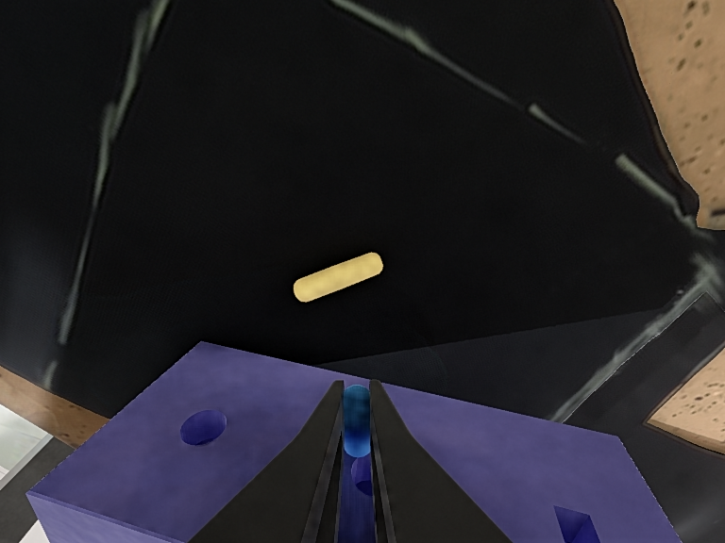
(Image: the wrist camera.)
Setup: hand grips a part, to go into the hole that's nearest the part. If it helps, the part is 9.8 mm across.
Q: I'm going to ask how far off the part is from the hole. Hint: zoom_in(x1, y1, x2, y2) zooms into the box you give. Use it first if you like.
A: zoom_in(280, 370, 440, 530)
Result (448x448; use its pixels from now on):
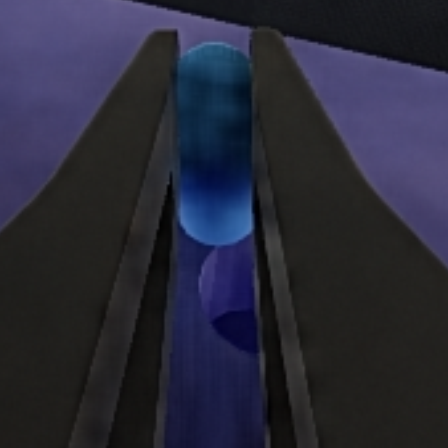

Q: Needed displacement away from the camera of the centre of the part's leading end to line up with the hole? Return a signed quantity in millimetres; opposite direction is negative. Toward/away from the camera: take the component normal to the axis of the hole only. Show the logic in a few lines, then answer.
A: Leading end at (219, 217), hole at (264, 289)
Gap along the axis ≈ 2.8 mm
Pushed straight in, it lands at (217, 233)
Its miss has a component of 44.8 px farther from the camera
Scale that way ≈ 7.71 px/mm
Offset = 44.8 / 7.71 = 5.8 mm
Answer: -5.8

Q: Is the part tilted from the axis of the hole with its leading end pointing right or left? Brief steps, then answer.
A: Leading end at (219, 217)
20 mm back along its center line: (214, 97)
If it were straight, that would be at (236, 95)
The difference has a component of 21.8 px left
At about 8.86 px/mm, that's 21.8 / 8.86 = 2.5 mm
Its rear end leans asin(2.5 / 20) = 7° that way, so its leading end points right
Answer: right

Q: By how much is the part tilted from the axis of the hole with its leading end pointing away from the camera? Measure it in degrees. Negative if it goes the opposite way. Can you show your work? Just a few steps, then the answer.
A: If it were straight, the part would be seen about 38° from end-on
It's seen about 37° from end-on
Its rear end leans 38 - 37 = 1° closer to the camera, so its leading end points farther from the camera
Answer: 1

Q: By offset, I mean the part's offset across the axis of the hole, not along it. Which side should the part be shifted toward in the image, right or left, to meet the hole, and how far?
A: Right, 6.5 mm

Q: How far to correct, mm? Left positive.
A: -6.5 mm

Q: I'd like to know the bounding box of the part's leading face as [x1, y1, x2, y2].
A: [180, 183, 258, 254]

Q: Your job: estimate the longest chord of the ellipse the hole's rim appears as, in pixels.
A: 136 px

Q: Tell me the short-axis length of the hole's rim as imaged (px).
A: 120 px

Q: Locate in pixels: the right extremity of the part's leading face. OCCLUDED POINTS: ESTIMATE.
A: (258, 222)

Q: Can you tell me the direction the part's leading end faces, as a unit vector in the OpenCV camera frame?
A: [0.03, 0.91, 0.42]
